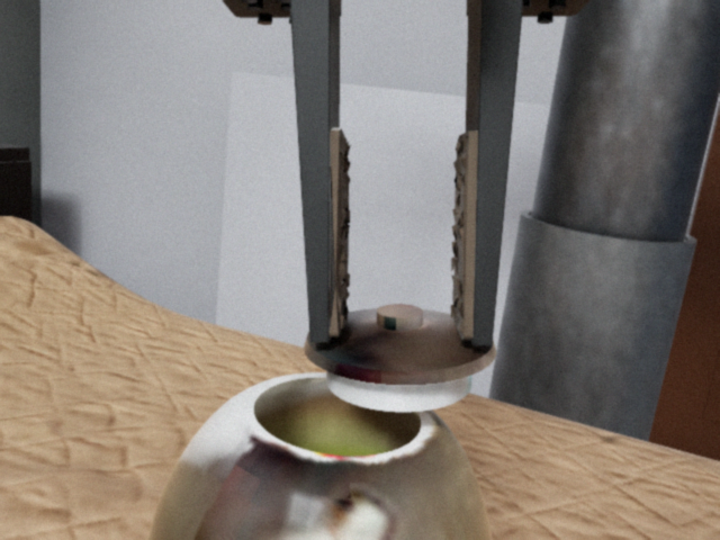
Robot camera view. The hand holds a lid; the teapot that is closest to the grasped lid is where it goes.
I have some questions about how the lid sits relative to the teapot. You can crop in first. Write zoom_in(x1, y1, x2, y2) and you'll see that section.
zoom_in(240, 100, 680, 540)
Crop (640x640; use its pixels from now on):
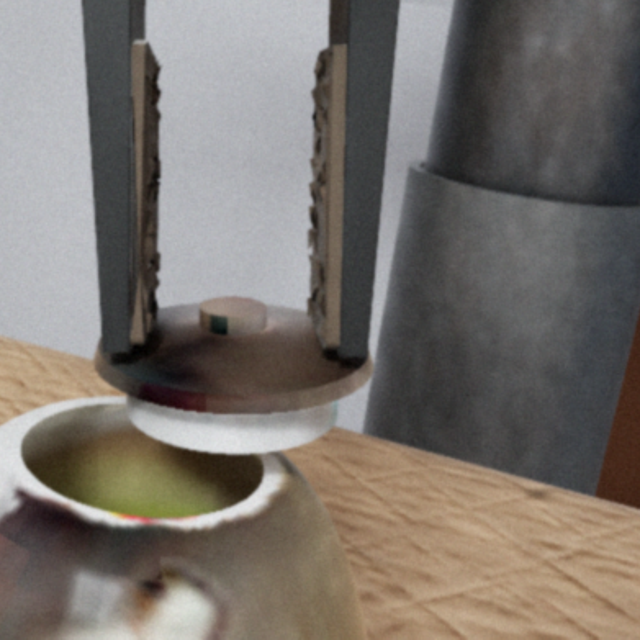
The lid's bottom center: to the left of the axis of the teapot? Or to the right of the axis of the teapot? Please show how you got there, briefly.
Bottom at (231, 406), teapot at (143, 453)
Gap along the axis ≈ 7.3 mm
Pushed straight in, it lands at (225, 445)
Its miss has a component of 81.0 px to the right
Scale that way ≈ 6.03 px/mm
Offset = 81.0 / 6.03 = 13.4 mm
Answer: Right
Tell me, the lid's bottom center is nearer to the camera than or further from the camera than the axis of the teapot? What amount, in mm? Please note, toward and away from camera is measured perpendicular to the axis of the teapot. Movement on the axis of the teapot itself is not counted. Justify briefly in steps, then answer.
Bottom at (231, 406), teapot at (143, 453)
Gap along the axis ≈ 7.3 mm
Pushed straight in, it lands at (225, 445)
Its miss has a component of 19.1 px further from the camera
Scale that way ≈ 2.68 px/mm
Offset = 19.1 / 2.68 = 7.1 mm
Answer: Further, 7.1 mm
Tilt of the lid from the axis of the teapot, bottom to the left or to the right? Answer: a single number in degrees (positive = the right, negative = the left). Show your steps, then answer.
Bottom at (231, 406)
10 mm back along its center line: (232, 349)
If it were straight, that would be at (239, 350)
The difference has a component of 6.7 px to the left
At about 6.08 px/mm, that's 6.7 / 6.08 = 1.1 mm
Its tail end leans asin(1.1 / 10) = 6° that way, so its bottom points to the right
Answer: 6
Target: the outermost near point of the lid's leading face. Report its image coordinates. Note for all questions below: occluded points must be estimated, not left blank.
(230, 453)
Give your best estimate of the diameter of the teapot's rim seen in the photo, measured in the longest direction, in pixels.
245 px
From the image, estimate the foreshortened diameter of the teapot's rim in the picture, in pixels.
112 px
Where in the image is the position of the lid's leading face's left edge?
(126, 403)
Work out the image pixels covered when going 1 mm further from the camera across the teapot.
2.8
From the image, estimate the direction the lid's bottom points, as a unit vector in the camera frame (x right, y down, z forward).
[0.00, 0.97, 0.24]
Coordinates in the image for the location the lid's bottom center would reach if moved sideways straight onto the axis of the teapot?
(147, 412)
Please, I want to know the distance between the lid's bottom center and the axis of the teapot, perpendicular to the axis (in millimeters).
15.2 mm
